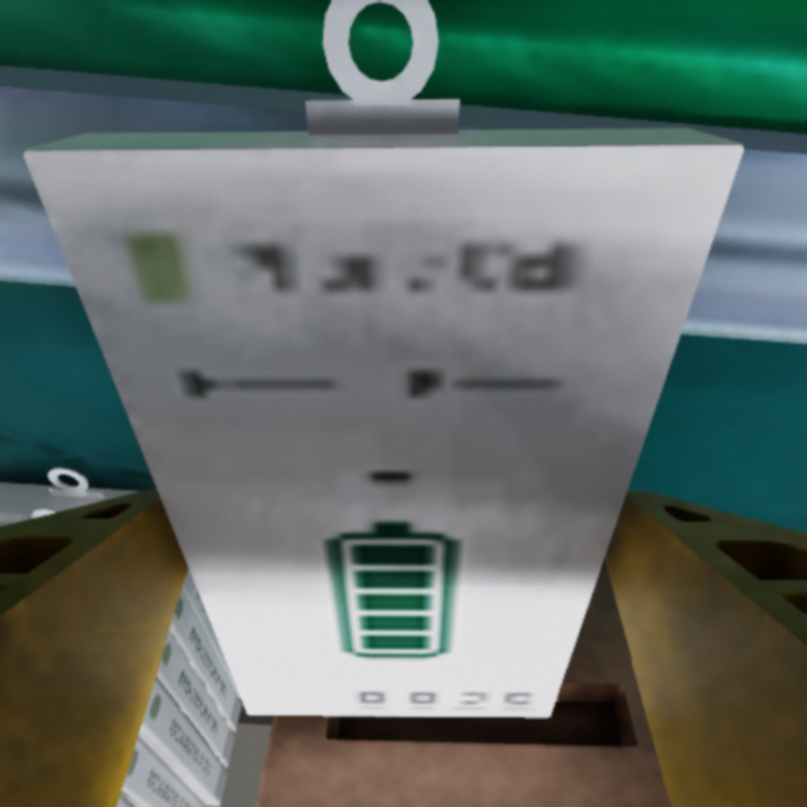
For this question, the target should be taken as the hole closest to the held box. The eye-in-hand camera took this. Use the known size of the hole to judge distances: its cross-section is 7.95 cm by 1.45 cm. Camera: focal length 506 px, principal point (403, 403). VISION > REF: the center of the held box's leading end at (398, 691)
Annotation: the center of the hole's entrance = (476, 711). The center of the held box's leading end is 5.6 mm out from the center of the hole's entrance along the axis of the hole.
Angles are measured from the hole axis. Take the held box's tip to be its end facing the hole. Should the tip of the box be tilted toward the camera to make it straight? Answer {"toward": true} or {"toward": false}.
{"toward": false}

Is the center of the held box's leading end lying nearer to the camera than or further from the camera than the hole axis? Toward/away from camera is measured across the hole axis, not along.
Further

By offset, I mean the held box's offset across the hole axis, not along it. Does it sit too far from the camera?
Yes.

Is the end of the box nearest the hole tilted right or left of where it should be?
left

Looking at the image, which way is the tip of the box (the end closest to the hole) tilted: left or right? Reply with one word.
left

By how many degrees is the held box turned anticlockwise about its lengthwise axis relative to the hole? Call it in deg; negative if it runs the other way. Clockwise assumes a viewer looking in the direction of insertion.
+2

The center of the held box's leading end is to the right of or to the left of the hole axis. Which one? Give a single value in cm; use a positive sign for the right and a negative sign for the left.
-2.0

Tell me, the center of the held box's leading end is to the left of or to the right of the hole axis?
Left

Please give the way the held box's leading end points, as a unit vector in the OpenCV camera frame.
[0.01, 0.82, 0.57]

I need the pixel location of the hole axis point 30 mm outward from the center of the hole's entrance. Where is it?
(477, 669)

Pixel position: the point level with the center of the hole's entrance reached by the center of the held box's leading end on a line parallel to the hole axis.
(400, 698)
